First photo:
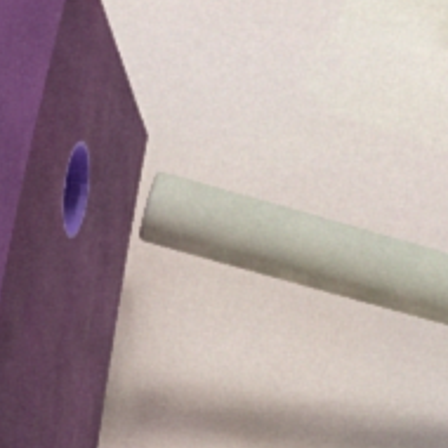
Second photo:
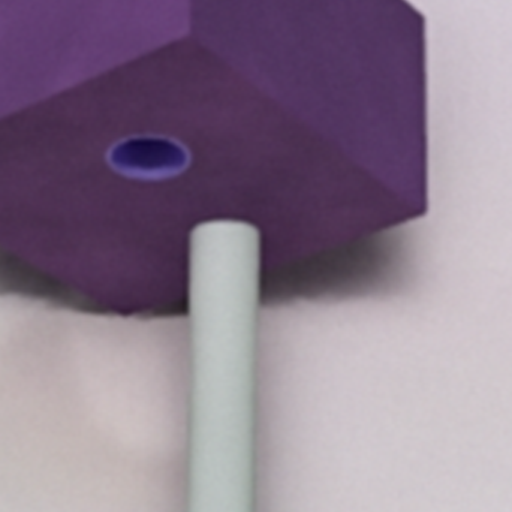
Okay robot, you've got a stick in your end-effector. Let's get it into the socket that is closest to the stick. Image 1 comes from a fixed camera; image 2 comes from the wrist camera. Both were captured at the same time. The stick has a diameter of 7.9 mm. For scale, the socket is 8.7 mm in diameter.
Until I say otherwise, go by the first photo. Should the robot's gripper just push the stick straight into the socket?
Not yet. Swing the stick's tail end 9 deg up in the image and 7 deg closer to the camera, pivoting on its leading end. Shift the stick 0.8 mm up in the image and 11.5 mm closer to the camera. Then guide it straight in.
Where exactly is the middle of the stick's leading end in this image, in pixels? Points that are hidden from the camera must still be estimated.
[147, 205]
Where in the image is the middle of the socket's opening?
[76, 189]
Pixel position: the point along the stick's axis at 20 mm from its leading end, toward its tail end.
[321, 253]
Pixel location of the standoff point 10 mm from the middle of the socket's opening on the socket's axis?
[175, 200]
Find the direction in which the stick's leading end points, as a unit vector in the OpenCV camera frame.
[-0.96, -0.27, -0.11]
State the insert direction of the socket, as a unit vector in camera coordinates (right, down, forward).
[-0.99, -0.12, 0.02]
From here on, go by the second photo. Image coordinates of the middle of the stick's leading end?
[225, 230]
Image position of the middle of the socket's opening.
[148, 157]
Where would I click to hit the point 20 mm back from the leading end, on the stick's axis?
[222, 398]
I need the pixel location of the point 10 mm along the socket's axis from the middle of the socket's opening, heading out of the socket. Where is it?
[145, 236]
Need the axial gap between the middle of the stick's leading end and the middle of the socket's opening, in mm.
5.1
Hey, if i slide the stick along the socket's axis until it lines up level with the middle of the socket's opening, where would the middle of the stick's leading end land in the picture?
[225, 190]
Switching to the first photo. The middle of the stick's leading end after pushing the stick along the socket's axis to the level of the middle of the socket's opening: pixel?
[102, 200]
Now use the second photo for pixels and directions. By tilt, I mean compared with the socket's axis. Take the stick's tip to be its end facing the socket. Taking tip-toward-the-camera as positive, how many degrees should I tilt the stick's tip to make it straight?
-12 degrees
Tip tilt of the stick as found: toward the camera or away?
As found, the tip is tilted 12° toward the camera.
